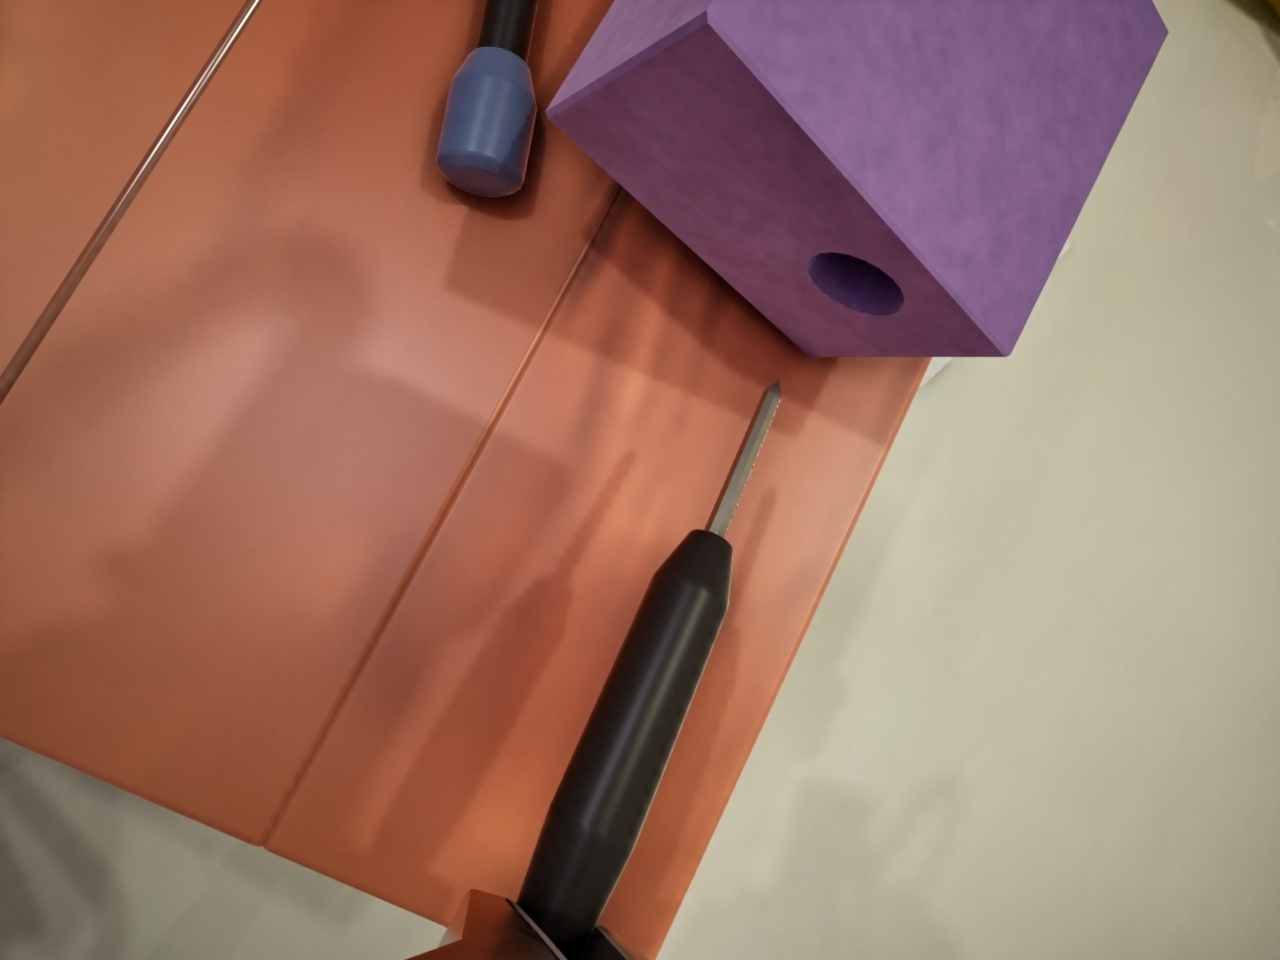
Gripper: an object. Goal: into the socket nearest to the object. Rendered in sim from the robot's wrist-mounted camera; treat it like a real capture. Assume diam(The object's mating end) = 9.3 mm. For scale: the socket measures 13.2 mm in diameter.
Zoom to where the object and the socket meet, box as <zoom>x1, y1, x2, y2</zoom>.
<zoom>520, 110, 1070, 660</zoom>
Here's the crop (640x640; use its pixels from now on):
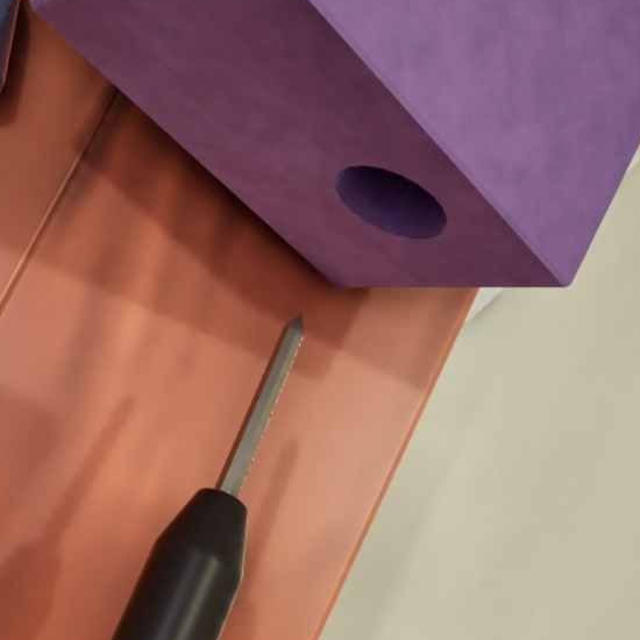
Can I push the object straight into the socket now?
Not yet. Swing the object's back end 5° to the left and 10° away from the viewer, pivoting on its leading end. Move the object 2.8 mm to the right. Then push it straight in.
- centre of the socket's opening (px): (389, 203)
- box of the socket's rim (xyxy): [335, 165, 446, 238]
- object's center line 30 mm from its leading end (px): (194, 568)
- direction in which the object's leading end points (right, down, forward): [0.40, -0.86, 0.32]
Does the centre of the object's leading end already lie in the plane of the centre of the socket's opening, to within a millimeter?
no
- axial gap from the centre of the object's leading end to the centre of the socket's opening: 16.0 mm
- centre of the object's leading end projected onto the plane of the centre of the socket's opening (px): (368, 188)
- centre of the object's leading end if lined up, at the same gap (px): (323, 327)
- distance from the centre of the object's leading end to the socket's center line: 3.0 mm
